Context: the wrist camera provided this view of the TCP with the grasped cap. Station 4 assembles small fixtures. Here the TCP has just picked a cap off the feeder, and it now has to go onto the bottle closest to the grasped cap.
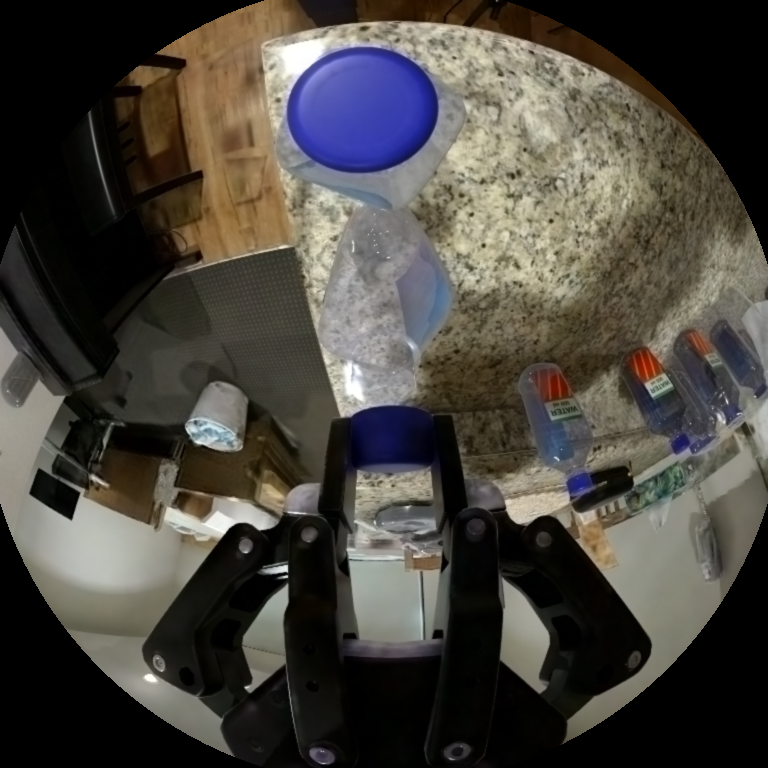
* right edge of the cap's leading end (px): x=432, y=418
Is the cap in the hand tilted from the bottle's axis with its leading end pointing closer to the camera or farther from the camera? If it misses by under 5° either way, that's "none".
closer
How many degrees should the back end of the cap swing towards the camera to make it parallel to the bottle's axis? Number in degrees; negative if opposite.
15
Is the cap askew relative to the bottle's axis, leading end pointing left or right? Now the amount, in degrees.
0°
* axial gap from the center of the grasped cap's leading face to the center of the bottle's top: 12.7 mm
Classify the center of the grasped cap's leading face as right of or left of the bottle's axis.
right
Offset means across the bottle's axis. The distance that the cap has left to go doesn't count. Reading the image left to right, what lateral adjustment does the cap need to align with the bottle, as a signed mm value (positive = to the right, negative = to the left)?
-2.7 mm
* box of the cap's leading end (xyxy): [350, 404, 432, 431]
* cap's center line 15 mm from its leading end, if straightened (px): x=392, y=456
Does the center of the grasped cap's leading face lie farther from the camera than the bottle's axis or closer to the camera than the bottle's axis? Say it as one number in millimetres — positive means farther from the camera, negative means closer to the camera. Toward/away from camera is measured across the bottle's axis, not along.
4.4
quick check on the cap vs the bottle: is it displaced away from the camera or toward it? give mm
away from the camera, 4.4 mm
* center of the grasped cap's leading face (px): x=391, y=419
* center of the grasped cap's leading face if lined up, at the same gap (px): x=383, y=413
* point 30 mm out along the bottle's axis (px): x=384, y=457
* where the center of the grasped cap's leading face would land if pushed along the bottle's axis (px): x=390, y=393
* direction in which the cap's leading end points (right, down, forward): [-0.02, -0.90, 0.43]
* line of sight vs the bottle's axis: 50°
